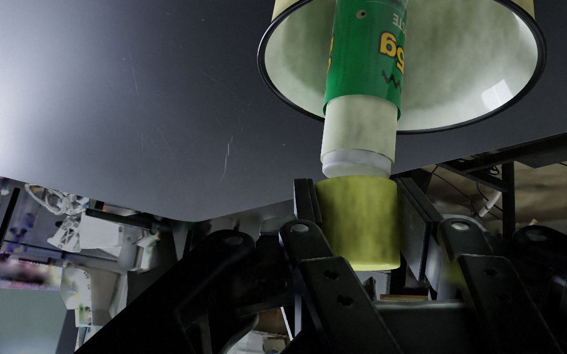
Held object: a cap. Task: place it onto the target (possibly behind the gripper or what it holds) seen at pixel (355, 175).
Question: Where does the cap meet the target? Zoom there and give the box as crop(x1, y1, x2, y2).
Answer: crop(280, 140, 460, 320)
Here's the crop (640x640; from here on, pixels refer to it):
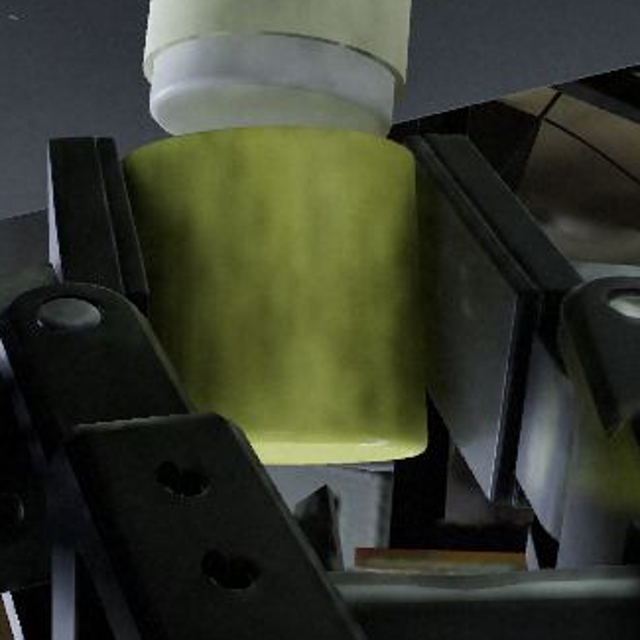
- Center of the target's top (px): [267, 125]
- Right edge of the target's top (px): [391, 137]
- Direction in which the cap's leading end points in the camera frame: [0.01, -0.96, 0.27]
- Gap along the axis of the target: 3.5 mm
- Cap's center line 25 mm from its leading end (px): [272, 406]
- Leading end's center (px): [264, 164]
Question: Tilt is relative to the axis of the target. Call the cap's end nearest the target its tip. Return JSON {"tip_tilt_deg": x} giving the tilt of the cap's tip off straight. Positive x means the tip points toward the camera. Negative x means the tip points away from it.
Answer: {"tip_tilt_deg": 3}
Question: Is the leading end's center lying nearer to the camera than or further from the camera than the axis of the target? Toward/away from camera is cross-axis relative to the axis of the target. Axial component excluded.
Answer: Further
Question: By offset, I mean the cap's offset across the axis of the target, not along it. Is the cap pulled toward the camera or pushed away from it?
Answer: pushed
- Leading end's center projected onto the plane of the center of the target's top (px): [267, 132]
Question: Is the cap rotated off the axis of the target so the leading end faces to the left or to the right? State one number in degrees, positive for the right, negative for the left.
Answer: -7
